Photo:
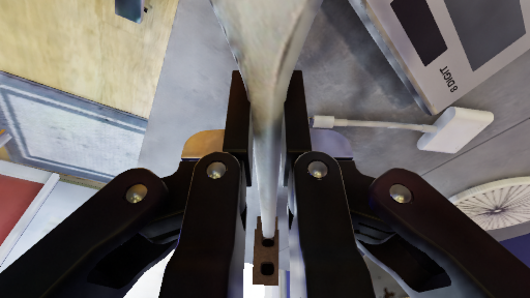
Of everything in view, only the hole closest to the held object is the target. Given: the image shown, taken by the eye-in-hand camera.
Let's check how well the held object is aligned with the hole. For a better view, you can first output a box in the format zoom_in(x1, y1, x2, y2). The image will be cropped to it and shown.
zoom_in(210, 188, 320, 298)
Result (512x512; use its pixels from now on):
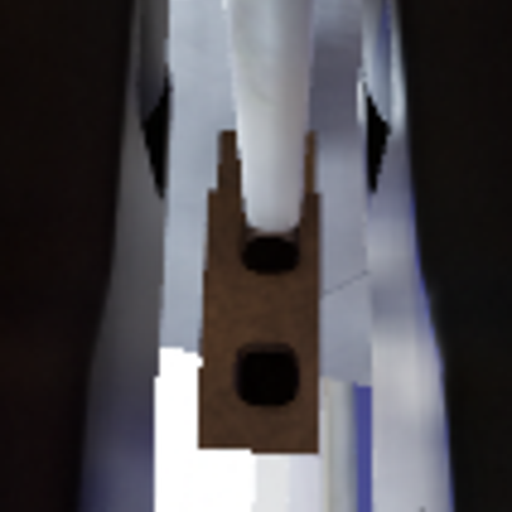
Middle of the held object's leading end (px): (273, 208)
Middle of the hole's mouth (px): (269, 244)
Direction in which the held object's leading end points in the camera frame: [0.02, 0.56, 0.83]
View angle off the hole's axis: 8°

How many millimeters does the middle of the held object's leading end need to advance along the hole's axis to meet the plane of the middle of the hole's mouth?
Unclear from nearly end-on: about 1 to 27 mm. A side view would settle it.
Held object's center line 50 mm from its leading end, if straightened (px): (272, 155)
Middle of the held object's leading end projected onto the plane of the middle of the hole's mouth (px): (273, 217)

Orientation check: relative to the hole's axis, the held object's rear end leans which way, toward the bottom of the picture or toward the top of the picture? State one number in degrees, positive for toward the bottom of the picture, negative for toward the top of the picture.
-6

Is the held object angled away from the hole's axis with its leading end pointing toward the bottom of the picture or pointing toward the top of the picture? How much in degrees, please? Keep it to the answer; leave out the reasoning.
Down, 6°

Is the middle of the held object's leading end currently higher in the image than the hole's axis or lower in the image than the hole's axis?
Higher

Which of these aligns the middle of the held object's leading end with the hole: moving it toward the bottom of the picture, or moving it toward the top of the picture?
Down
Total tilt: 6°
